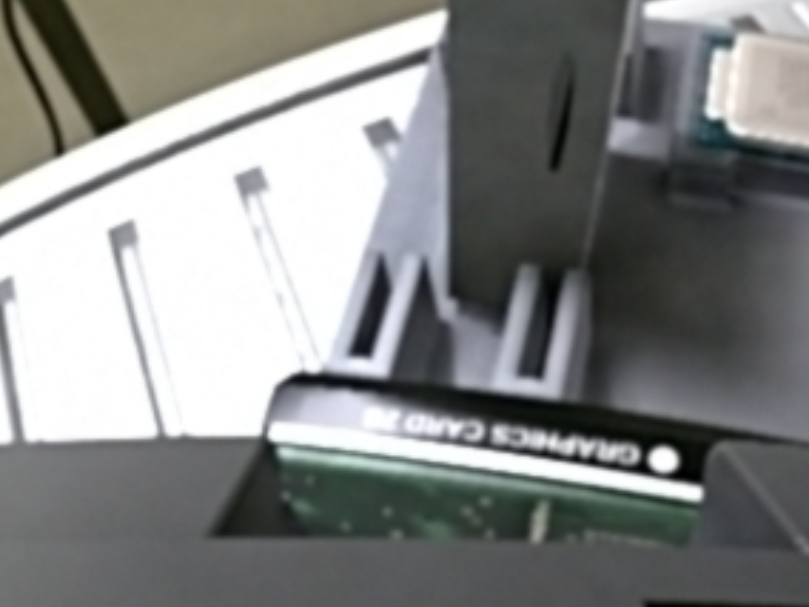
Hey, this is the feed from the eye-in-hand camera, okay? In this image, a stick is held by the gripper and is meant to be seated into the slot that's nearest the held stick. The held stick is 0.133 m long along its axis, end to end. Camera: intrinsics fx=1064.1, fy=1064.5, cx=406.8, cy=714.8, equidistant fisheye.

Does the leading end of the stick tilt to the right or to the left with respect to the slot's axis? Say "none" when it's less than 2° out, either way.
none
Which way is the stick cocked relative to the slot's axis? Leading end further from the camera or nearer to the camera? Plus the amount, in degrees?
0°
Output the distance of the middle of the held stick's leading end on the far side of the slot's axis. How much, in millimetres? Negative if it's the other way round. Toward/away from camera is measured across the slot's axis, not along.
6.9
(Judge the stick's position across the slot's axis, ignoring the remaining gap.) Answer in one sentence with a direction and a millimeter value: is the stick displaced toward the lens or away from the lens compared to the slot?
It is displaced 6.9 mm away from the lens.
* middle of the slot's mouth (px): (558, 115)
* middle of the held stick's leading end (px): (537, 535)
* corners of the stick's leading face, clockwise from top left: (541, 490), (551, 492), (534, 573), (525, 571)
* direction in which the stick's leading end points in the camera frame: [0.23, -0.95, 0.22]
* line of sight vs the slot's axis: 44°
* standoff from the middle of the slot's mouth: 81.9 mm
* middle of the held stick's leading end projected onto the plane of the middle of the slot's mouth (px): (615, 153)
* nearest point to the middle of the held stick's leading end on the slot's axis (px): (465, 499)
